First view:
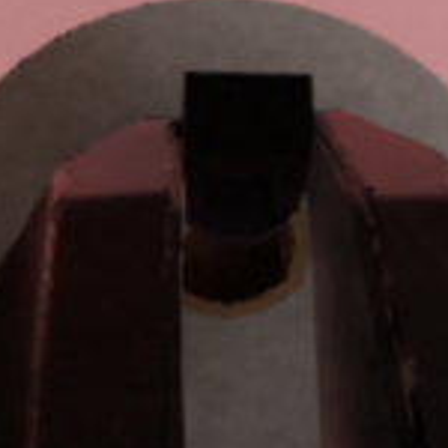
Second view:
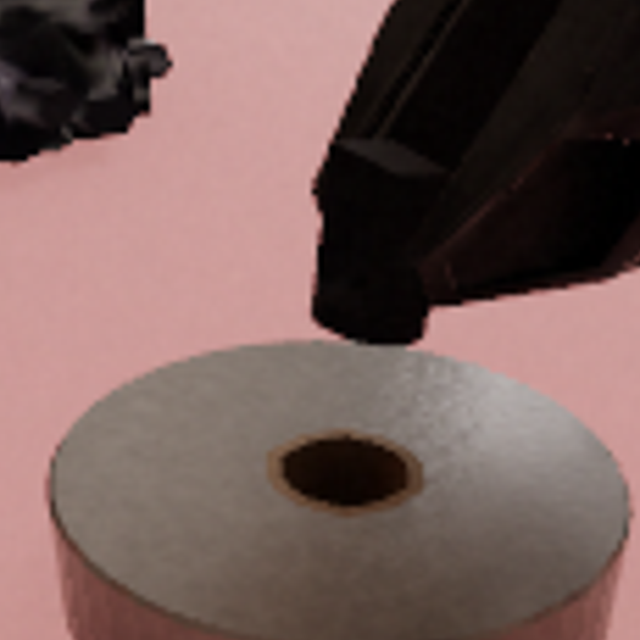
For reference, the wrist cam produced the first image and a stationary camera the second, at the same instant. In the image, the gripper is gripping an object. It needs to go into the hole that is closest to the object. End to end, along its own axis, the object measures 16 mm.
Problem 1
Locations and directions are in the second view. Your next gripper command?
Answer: Swing the object's top 6° to the left and 6° toward the viewer, pivoting on its leading end. Shift the object 2 mm to the left and 2 mm toward the viewer. Then guide it straight in.
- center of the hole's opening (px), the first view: [225, 240]
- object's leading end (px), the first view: [236, 186]
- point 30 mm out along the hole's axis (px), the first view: [242, 71]
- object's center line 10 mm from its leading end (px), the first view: [243, 143]
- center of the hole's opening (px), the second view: [345, 470]
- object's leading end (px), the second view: [367, 328]
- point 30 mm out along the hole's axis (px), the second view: [354, 177]
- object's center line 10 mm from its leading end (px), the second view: [383, 224]
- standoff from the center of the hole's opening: 15 mm
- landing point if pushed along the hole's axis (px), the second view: [361, 463]
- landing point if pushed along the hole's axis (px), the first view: [228, 260]

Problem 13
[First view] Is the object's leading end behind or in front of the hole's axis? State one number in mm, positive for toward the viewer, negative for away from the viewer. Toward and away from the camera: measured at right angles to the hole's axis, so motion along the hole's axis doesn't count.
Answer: 2

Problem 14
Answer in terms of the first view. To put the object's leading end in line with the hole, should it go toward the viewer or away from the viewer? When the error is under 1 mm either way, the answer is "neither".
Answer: away
